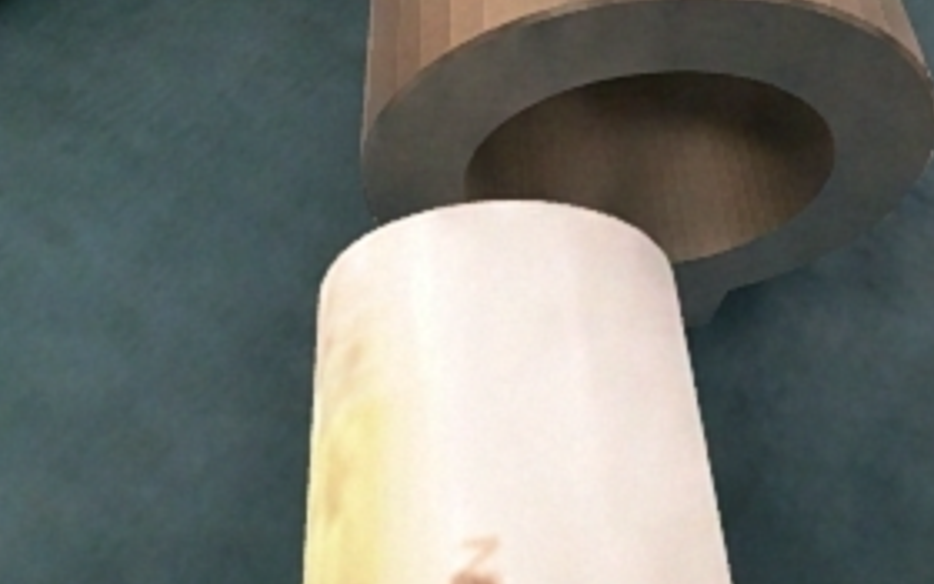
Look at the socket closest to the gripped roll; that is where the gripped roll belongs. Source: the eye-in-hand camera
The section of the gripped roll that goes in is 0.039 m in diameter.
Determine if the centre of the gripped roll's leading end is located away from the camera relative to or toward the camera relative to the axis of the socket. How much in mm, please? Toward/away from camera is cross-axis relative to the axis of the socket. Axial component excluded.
Away, 0.3 mm
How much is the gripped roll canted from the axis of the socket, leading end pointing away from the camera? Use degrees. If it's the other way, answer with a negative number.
-1
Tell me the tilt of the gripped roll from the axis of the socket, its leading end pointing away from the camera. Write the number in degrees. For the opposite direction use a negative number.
-1
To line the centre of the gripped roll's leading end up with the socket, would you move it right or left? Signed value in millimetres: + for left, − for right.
-18.2
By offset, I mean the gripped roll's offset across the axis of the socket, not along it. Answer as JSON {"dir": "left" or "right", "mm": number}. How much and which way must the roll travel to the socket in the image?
{"dir": "right", "mm": 18.2}
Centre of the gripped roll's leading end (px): (497, 279)
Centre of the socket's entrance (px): (648, 182)
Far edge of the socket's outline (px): (646, 266)
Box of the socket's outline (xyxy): [463, 71, 835, 267]
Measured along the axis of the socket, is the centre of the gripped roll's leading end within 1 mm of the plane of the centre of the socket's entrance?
No
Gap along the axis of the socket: 10.4 mm
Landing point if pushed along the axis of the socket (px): (494, 196)
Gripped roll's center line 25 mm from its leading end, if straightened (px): (505, 527)
